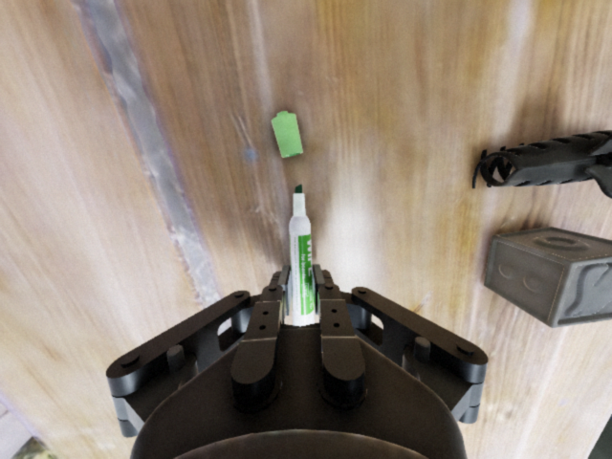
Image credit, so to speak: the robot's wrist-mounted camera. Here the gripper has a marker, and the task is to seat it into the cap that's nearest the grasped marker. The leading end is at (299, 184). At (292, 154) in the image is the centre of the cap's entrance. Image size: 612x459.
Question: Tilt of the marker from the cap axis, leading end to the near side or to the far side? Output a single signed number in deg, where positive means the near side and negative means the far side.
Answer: -6
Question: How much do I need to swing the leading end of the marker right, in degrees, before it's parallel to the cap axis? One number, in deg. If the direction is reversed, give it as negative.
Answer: -12
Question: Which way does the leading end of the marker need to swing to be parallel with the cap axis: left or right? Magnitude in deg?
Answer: Left, 12 degrees
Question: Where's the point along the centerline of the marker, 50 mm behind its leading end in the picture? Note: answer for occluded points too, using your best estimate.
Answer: (301, 250)
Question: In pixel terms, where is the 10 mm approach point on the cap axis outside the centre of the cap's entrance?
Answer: (296, 169)
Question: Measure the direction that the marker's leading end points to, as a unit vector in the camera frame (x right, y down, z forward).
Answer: [-0.03, -0.98, -0.20]
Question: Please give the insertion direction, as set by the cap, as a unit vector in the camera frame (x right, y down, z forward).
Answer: [-0.24, -0.92, -0.30]
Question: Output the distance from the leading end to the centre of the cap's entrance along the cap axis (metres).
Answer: 0.0206 m
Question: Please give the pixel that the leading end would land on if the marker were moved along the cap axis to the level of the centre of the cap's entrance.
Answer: (292, 154)
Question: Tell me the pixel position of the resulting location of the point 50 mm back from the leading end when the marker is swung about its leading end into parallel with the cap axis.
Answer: (315, 246)
